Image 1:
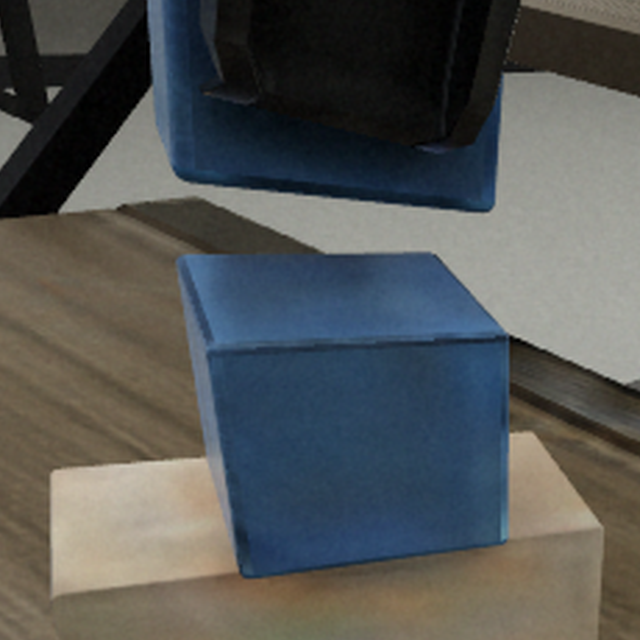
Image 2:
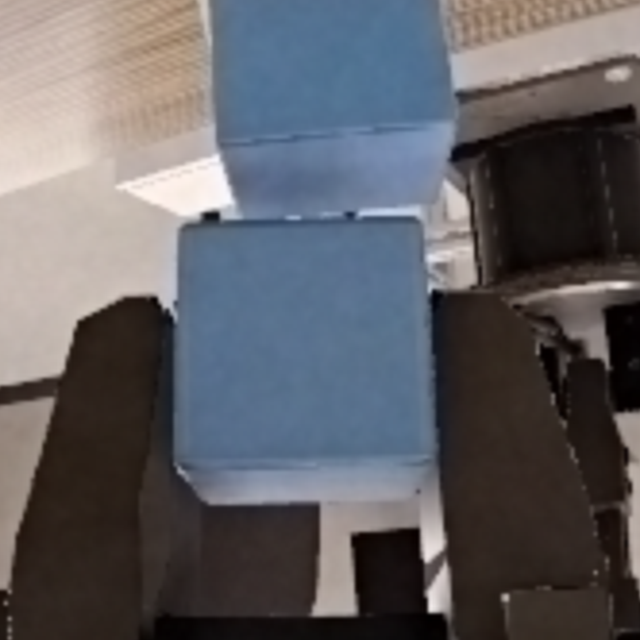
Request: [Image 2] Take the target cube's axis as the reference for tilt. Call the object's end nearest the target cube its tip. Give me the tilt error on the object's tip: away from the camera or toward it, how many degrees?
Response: Away from the camera, 5.1°
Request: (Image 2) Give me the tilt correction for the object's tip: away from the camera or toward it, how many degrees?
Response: Toward the camera, 5.1°
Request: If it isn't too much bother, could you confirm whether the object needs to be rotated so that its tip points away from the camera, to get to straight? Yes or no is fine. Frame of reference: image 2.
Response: No
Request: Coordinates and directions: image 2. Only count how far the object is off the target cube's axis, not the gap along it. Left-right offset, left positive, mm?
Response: 6 mm
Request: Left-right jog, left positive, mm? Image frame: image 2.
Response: -6 mm
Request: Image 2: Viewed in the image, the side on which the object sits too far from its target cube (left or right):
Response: Left
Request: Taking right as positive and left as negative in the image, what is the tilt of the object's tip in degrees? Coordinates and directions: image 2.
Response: 3.2°
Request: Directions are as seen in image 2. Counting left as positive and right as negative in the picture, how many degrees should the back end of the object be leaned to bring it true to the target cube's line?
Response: -3.2°
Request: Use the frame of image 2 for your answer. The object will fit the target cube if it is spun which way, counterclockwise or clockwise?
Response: counterclockwise
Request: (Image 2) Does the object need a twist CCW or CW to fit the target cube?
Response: It needs a 1.7° twist CCW.
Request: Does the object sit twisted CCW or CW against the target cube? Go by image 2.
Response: It sits twisted 1.7° CW.
